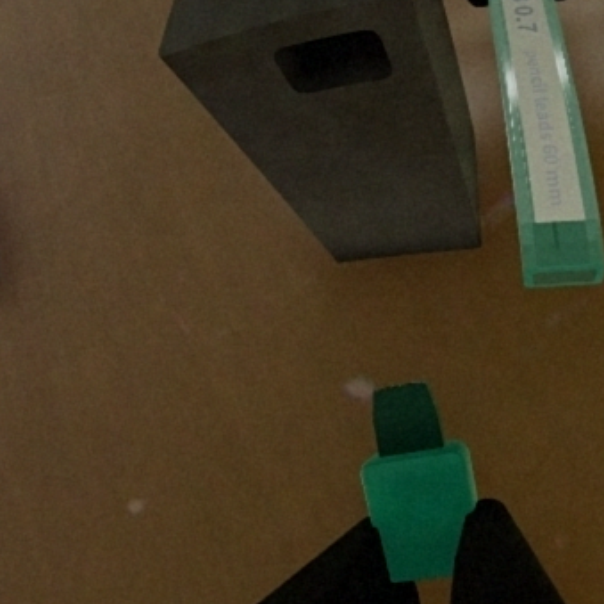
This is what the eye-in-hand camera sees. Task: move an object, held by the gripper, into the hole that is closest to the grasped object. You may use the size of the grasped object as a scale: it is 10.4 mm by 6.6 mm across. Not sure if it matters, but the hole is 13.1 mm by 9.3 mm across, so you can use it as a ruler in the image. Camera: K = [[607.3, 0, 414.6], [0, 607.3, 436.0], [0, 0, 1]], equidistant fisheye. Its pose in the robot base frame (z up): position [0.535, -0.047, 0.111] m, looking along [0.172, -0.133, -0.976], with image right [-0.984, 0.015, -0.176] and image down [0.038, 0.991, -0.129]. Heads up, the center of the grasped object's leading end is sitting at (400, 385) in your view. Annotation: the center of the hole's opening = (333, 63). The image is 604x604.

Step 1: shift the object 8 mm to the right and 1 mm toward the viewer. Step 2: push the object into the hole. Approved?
Not yet. That move goes the wrong way. Tilt the object's back end 12° to the left and 16° toward the viewer, pivoting on its leading end. Move the object 8 mm to the left and 1 mm toward the viewer. Then guide it straight in.
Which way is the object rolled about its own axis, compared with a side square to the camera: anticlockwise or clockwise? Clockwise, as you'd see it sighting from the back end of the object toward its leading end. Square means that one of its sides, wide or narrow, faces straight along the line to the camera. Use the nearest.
Anticlockwise
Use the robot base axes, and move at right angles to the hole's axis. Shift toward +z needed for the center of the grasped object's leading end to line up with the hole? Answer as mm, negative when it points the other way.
+3
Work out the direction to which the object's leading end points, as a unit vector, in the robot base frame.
[0.13, -0.94, 0.31]
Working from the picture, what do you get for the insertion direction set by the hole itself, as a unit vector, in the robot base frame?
[0.00, -1.00, 0.00]
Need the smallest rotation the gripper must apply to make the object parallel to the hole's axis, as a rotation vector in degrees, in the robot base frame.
[18, 0, -7]
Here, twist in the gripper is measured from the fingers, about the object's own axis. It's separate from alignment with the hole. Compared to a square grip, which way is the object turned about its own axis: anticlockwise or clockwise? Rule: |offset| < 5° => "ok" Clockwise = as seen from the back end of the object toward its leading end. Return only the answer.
ok
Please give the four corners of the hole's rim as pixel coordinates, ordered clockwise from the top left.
(268, 51), (376, 27), (396, 77), (296, 95)
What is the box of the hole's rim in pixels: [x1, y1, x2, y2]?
[268, 27, 396, 95]
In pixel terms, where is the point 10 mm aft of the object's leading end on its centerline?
(419, 483)
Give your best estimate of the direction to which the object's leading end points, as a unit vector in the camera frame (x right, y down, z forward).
[-0.19, -0.97, -0.15]
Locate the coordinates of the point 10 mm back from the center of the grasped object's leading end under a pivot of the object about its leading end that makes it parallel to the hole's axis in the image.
(401, 488)
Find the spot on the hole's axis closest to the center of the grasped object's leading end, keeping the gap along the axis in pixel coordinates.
(319, 382)
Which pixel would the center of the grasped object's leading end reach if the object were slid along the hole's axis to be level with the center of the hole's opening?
(398, 71)
